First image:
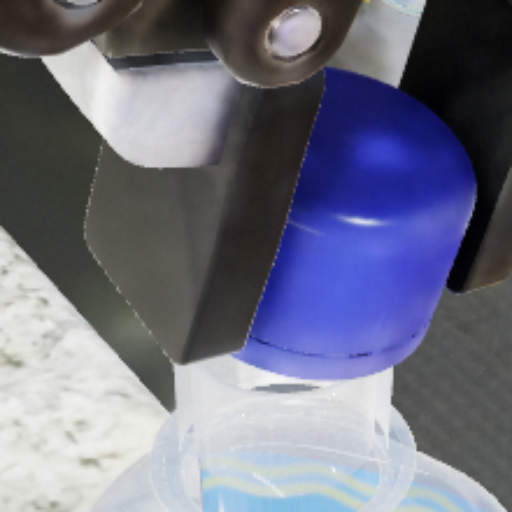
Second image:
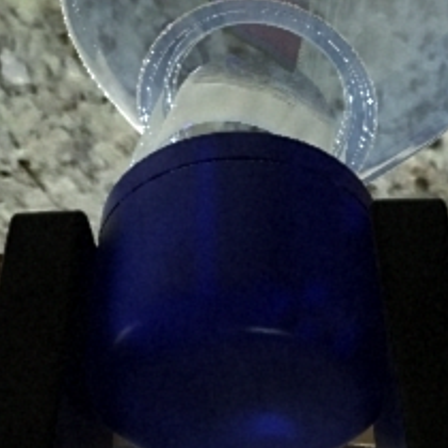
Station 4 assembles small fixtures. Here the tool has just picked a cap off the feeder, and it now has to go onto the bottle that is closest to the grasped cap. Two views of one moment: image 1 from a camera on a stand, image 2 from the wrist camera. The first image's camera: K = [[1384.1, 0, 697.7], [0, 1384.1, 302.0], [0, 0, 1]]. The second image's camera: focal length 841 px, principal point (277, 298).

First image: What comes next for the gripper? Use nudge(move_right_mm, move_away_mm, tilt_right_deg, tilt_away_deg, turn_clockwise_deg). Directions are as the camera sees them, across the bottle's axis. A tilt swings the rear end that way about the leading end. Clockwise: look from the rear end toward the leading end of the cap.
nudge(-1.8, -0.9, -12, 4, 0)
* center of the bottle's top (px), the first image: (285, 330)
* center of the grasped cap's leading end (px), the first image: (301, 285)
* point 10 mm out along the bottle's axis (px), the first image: (285, 263)
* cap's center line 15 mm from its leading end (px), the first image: (333, 188)
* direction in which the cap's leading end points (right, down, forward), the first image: [-0.40, 0.70, 0.59]
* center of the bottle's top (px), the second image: (231, 204)
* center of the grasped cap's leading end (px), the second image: (240, 237)
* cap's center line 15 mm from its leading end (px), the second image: (241, 347)
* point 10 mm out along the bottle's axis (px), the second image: (217, 256)
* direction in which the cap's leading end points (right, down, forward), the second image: [-0.03, -0.77, 0.63]
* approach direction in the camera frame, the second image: [0.12, -0.65, 0.75]
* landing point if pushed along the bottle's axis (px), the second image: (248, 206)
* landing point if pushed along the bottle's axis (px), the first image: (301, 325)
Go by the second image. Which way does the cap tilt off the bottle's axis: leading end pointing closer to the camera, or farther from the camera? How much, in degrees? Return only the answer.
7.7° closer
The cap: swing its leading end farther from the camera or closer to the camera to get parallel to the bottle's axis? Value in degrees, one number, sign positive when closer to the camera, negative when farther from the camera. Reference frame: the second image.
-7.7
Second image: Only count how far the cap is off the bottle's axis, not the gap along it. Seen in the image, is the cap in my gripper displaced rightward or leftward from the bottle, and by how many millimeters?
Rightward, 2 mm
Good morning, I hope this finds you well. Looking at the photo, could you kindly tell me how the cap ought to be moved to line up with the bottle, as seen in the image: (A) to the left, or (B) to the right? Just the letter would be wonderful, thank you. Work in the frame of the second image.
A
